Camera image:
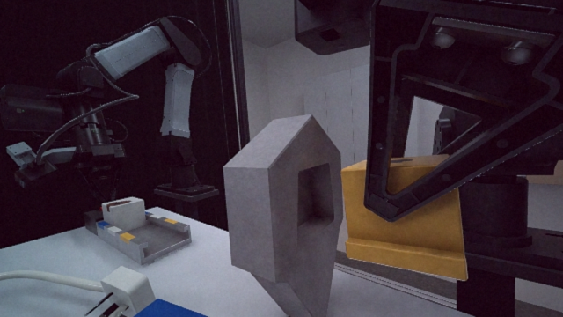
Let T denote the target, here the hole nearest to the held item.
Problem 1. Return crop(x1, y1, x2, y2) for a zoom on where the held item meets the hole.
crop(200, 37, 480, 317)
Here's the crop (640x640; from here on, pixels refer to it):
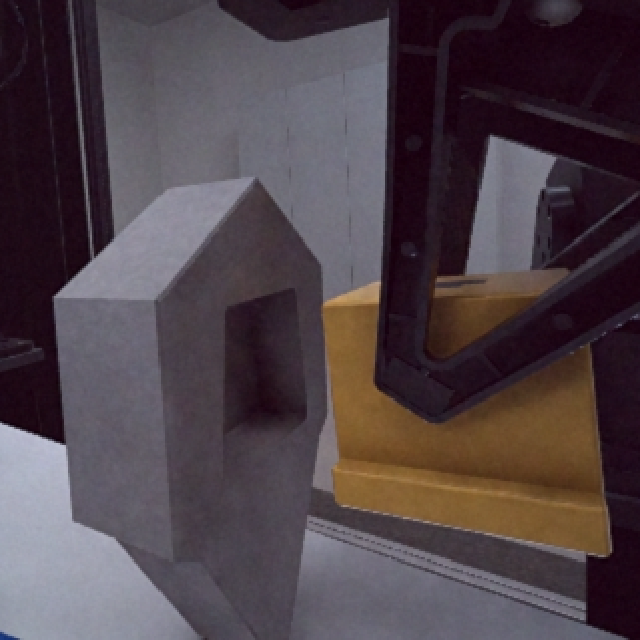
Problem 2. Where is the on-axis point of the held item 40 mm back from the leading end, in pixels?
(550, 381)
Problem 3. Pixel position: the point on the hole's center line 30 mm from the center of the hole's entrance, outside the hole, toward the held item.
(376, 385)
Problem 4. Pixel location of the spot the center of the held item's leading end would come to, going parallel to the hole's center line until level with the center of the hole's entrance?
(268, 365)
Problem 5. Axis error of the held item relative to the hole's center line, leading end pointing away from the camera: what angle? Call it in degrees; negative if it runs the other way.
2
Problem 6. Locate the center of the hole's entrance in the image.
(268, 373)
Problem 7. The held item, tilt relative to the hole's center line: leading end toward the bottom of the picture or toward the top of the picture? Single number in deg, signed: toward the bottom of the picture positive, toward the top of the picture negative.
4
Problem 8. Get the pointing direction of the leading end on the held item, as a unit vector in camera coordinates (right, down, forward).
[-0.80, 0.08, 0.59]
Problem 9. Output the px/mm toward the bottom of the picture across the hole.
3.5
